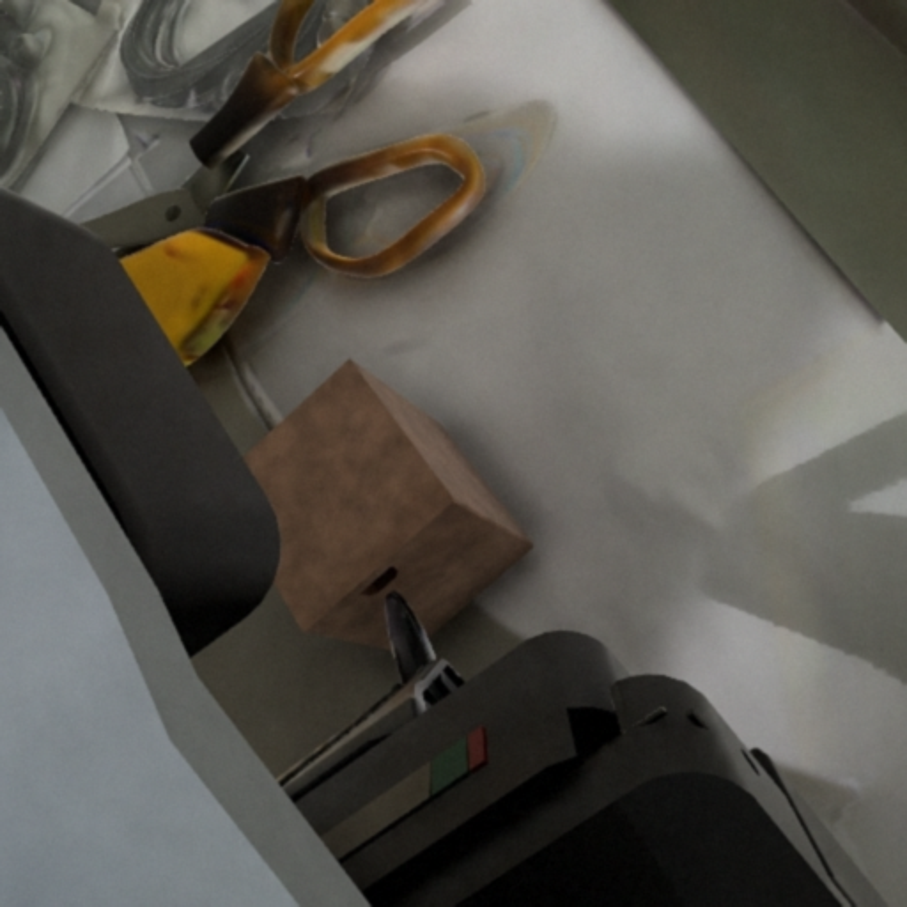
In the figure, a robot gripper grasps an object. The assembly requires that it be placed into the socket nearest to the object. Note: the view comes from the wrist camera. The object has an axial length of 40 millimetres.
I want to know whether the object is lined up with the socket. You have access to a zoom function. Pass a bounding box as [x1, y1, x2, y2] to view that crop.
[310, 520, 490, 700]
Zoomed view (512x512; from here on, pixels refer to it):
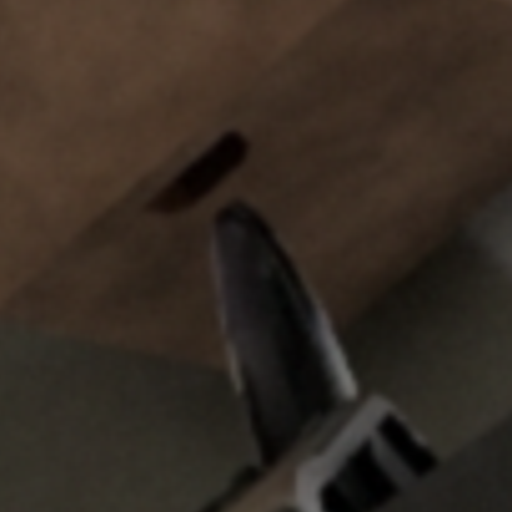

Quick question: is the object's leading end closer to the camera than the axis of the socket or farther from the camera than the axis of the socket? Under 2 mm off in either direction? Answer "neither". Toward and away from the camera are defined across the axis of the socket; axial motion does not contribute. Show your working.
Leading end at [240, 215], socket at [202, 176]
Gap along the axis ≈ 2.7 mm
Pushed straight in, it lands at [221, 185]
Its miss has a component of 18.5 px farther from the camera
Scale that way ≈ 5.92 px/mm
Offset = 18.5 / 5.92 = 3.1 mm
Final answer: Farther

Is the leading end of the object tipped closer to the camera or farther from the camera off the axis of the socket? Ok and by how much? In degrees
12° farther

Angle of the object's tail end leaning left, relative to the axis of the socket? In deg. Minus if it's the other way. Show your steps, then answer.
Leading end at [240, 215]
10 mm back along its center line: [282, 332]
If it were straight, that would be at [315, 329]
The difference has a component of 29.2 px left
At about 14.9 px/mm, that's 29.2 / 14.9 = 2.0 mm
Its tail end leans asin(2.0 / 10) = 12° that way, so its leading end points right
Final answer: 12

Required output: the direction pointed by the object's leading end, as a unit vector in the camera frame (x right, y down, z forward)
[-0.32, -0.69, 0.65]

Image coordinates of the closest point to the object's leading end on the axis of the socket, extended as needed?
[221, 206]
